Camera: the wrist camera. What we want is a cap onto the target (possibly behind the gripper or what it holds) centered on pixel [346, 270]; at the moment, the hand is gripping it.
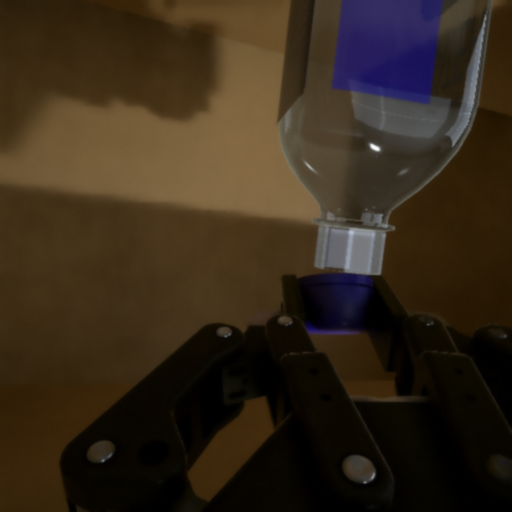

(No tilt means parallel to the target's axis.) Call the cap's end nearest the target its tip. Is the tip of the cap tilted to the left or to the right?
The tip is tilted to the left.

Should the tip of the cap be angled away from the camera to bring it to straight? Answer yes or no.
no

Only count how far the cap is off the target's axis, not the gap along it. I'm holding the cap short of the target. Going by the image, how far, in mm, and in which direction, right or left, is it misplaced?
4.9 mm, left

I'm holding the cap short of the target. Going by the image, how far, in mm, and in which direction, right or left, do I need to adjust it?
4.9 mm, right
